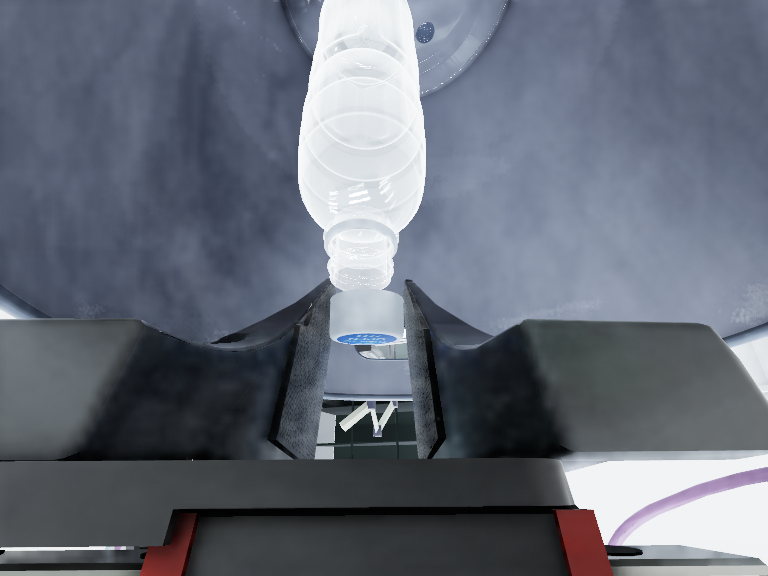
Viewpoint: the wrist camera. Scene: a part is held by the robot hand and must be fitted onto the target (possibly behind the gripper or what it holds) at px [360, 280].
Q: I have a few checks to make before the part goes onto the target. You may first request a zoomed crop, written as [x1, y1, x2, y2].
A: [300, 260, 430, 390]
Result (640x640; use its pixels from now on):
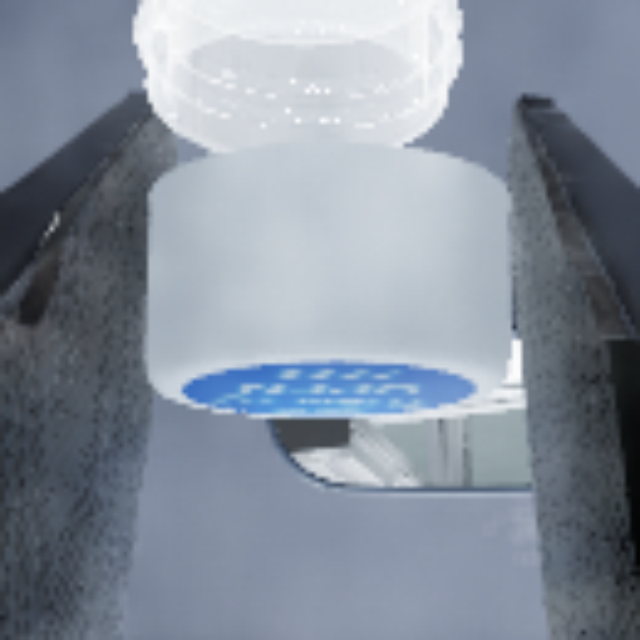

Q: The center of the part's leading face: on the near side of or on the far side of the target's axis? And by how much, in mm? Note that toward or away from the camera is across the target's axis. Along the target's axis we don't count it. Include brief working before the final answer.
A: Leading end at (330, 201), target at (297, 100)
Gap along the axis ≈ 4.9 mm
Pushed straight on, it lands at (330, 152)
Its miss has a component of 51.5 px to the far side
Scale that way ≈ 5.64 px/mm
Offset = 51.5 / 5.64 = 9.1 mm
=> far side, 9.1 mm

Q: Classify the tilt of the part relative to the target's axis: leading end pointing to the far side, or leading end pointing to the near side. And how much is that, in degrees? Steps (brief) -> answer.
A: If it were straight, the part would be seen about 64° from end-on
It's seen about 72° from end-on
Its rear end leans 72 - 64 = 8° to the far side, so its leading end points to the near side
=> near side, 8°

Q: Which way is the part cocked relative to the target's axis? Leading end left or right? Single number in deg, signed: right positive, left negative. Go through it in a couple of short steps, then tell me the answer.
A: Leading end at (330, 201)
10 mm back along its center line: (329, 315)
If it were straight, that would be at (329, 309)
The difference has a component of 0.4 px right
At about 11.95 px/mm, that's 0.4 / 11.95 = 0.0 mm
Its rear end leans asin(0.0 / 10) = 0° that way
=> 0

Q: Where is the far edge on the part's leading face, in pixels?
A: (328, 251)

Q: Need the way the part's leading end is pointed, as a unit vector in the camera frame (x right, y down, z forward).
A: [-0.02, -0.94, 0.34]

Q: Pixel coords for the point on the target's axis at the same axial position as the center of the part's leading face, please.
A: (296, 152)
